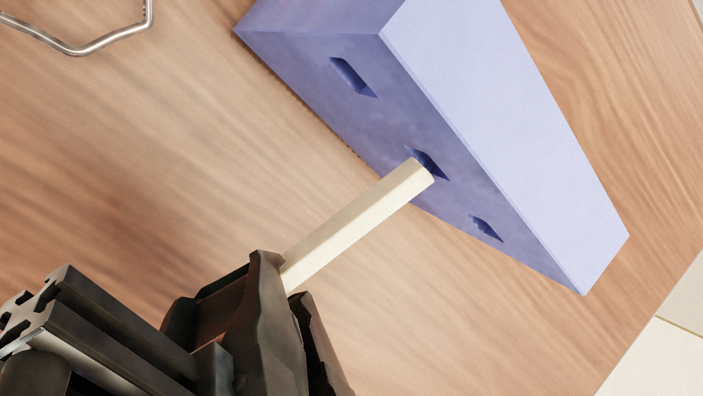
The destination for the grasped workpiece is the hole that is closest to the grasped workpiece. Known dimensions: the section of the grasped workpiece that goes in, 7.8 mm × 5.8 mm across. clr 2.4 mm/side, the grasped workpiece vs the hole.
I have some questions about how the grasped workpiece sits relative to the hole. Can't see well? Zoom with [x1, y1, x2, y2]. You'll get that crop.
[290, 110, 460, 280]
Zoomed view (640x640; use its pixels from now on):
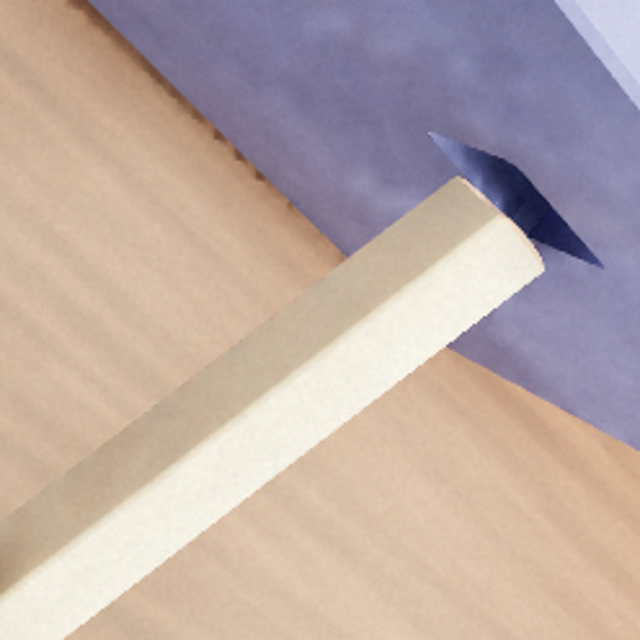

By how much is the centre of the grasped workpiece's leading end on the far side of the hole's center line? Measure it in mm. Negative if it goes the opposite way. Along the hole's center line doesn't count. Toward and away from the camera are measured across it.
-4.6

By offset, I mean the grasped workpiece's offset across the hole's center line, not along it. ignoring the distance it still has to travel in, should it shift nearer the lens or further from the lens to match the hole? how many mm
further from the lens, 4.6 mm

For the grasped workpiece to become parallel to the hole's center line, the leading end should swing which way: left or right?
Left

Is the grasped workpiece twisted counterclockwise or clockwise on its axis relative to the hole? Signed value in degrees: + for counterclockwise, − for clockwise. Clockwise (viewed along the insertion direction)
-15.0

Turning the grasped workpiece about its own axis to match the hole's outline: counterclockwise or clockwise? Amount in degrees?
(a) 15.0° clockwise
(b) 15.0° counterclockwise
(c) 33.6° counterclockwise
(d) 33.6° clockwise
b
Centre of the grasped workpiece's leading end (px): [510, 215]
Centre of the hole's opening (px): [515, 199]
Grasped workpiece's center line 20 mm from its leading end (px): [279, 398]
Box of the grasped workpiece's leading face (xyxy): [471, 160, 549, 269]
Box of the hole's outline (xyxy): [423, 129, 608, 271]
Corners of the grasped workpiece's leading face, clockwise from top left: [471, 160], [521, 203], [549, 269], [500, 226]
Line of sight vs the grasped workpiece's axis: 77.2°
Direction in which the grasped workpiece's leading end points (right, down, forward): [0.79, -0.62, 0.06]
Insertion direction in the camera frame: [0.62, -0.78, 0.08]
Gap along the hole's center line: 2.1 mm
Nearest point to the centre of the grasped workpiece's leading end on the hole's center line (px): [497, 223]
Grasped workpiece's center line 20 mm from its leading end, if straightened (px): [327, 447]
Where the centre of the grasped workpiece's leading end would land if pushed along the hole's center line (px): [529, 190]
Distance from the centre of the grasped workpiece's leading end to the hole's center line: 4.6 mm
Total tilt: 13.1°
